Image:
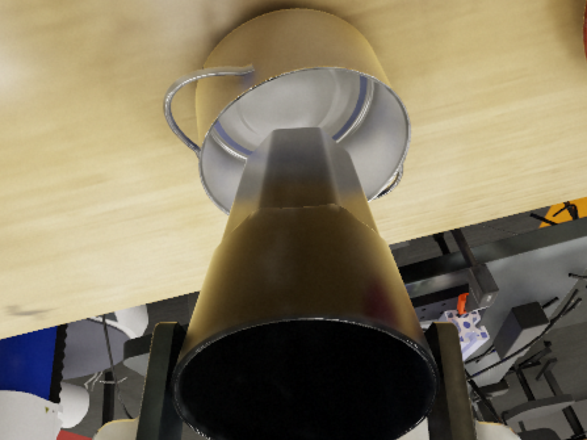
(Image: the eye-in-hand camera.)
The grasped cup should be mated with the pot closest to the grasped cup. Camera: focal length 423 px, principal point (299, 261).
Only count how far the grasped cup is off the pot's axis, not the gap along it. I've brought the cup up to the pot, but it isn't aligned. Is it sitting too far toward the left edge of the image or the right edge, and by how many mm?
The left edge, 6 mm

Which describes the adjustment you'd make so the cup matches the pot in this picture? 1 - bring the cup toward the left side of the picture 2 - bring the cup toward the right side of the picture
2

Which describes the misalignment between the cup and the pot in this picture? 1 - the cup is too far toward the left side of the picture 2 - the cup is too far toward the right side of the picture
1

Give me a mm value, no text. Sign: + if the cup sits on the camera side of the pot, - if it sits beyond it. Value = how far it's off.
8

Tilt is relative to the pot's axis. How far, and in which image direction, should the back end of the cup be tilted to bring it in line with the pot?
6.4° to the right

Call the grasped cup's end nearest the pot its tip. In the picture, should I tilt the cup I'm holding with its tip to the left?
Yes

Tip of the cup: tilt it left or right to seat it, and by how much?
Left by 6.4°

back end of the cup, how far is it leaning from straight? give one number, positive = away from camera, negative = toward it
-18.4°

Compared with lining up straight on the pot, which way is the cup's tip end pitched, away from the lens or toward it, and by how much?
Away from the lens, 18.4°
